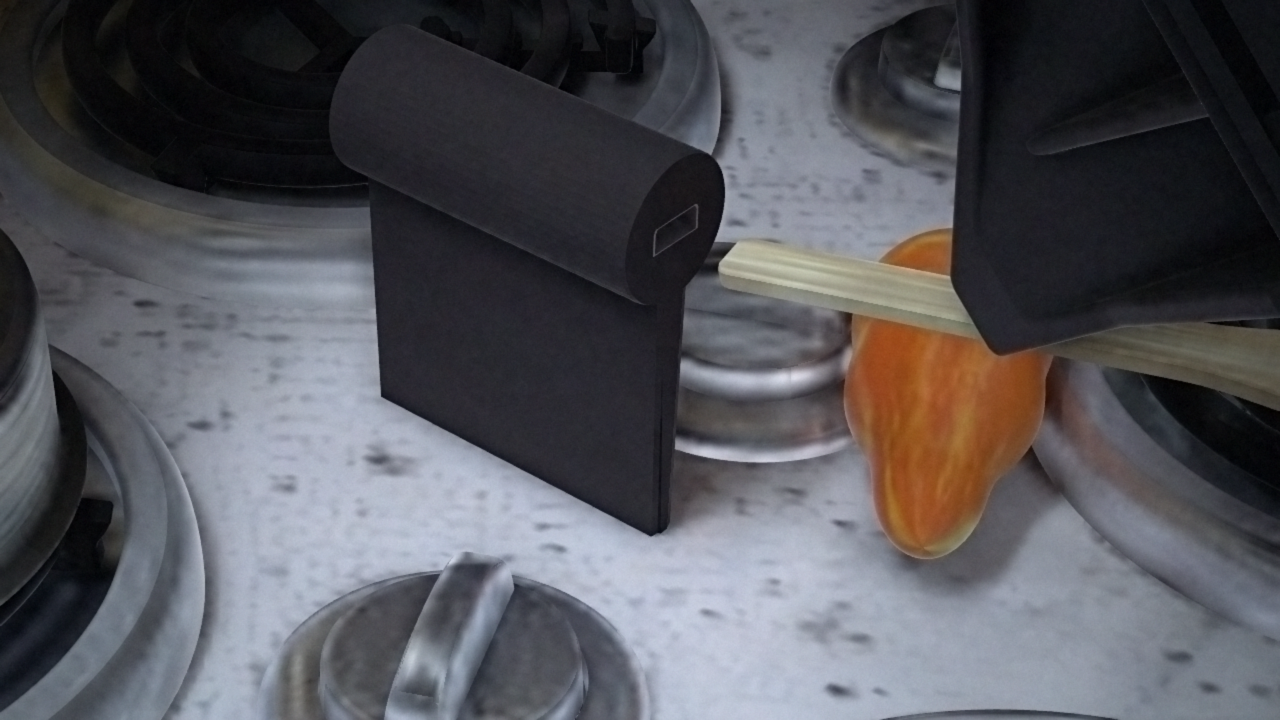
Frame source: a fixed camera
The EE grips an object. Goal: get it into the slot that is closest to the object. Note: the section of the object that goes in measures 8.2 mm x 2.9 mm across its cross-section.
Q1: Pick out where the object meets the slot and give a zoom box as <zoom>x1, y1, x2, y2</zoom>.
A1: <zoom>610, 80, 920, 390</zoom>
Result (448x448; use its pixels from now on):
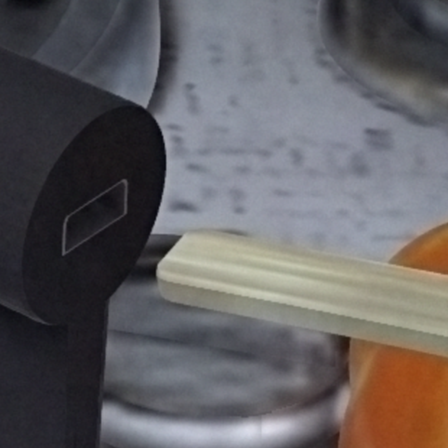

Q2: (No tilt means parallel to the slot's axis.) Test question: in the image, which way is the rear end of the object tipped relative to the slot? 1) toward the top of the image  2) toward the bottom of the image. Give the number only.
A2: 1

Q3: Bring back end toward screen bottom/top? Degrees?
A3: Toward screen bottom, 11°

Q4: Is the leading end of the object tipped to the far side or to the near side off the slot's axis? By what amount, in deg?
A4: 3° to the far side

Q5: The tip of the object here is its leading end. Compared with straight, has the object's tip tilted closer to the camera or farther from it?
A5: Farther from the camera.

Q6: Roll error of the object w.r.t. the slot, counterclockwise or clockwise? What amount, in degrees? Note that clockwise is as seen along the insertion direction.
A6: 10° counterclockwise

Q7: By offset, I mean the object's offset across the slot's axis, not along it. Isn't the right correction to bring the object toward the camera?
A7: No

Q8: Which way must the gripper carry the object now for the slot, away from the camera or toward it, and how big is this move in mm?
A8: Away from the camera, 3 mm.

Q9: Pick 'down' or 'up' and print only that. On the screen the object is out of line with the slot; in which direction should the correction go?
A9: up

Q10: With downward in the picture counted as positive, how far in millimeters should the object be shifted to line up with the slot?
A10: -1 mm

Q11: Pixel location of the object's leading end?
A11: [174, 261]

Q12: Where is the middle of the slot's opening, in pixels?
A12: [95, 216]

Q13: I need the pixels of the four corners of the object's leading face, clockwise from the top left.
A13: [193, 224], [199, 248], [156, 298], [149, 273]

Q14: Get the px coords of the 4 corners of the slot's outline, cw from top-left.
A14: [66, 218], [125, 179], [123, 213], [64, 253]

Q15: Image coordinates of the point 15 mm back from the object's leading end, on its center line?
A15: [310, 287]

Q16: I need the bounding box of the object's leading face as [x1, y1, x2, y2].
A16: [149, 224, 199, 298]

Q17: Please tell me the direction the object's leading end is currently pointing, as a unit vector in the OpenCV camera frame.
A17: [-0.82, -0.18, 0.54]

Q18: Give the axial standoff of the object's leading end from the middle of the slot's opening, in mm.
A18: 12

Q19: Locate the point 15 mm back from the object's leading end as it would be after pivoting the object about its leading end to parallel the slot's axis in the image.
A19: [303, 319]
